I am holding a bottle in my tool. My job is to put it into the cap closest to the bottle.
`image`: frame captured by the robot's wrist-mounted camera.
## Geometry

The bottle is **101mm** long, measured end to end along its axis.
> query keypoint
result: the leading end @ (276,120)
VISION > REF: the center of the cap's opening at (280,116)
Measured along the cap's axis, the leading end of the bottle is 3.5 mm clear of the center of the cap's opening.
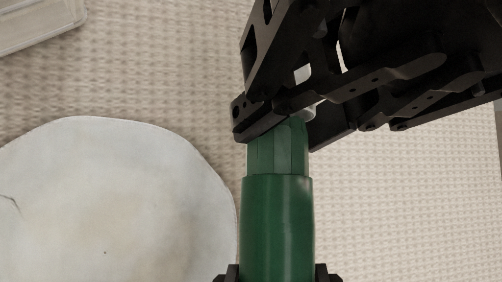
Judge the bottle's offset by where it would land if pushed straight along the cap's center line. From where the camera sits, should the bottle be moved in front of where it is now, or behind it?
behind

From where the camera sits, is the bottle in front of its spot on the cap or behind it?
in front
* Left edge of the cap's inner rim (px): (248,116)
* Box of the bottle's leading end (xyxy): [249, 112, 304, 127]
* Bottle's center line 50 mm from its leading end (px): (276,215)
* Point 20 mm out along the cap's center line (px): (280,152)
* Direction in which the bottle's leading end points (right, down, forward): [0.01, -0.98, 0.22]
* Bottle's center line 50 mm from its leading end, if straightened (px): (276,215)
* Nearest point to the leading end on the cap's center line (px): (280,122)
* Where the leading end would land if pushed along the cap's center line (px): (276,114)
